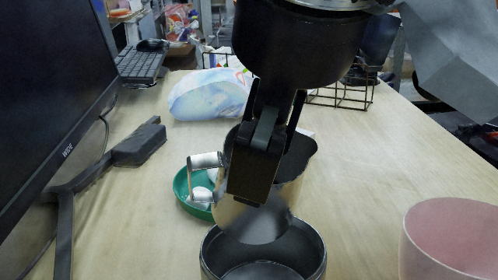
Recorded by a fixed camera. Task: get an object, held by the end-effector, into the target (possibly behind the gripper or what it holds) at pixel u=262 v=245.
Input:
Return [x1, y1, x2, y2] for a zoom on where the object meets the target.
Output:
[70, 20, 330, 280]
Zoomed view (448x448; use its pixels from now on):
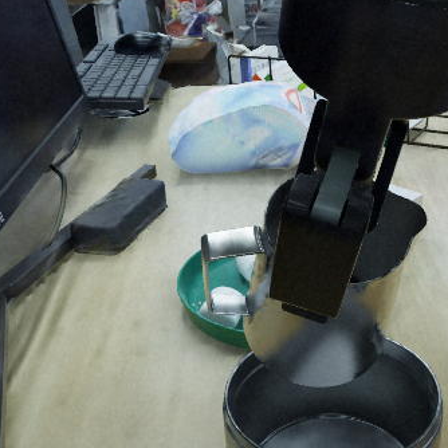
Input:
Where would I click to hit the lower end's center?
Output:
(315, 321)
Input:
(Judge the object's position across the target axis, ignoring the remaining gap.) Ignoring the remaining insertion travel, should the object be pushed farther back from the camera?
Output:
No.
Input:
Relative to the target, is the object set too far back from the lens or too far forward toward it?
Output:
Too far back from the lens, 29.9 mm.
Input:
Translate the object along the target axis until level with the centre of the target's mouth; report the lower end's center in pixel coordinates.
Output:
(315, 354)
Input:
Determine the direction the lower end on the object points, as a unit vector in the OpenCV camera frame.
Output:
[-0.12, 0.65, 0.75]
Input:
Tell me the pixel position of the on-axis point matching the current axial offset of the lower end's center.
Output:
(332, 353)
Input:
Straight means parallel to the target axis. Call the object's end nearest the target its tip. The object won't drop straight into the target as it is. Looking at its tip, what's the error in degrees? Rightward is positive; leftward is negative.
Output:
-8°
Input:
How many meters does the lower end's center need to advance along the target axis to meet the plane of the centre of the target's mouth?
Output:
0.0221 m
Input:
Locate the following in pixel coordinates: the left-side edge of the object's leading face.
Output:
(242, 316)
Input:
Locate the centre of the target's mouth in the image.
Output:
(332, 388)
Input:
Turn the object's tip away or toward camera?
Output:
toward
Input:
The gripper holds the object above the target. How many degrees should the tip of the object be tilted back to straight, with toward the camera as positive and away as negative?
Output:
+25°
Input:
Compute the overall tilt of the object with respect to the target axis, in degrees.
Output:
26
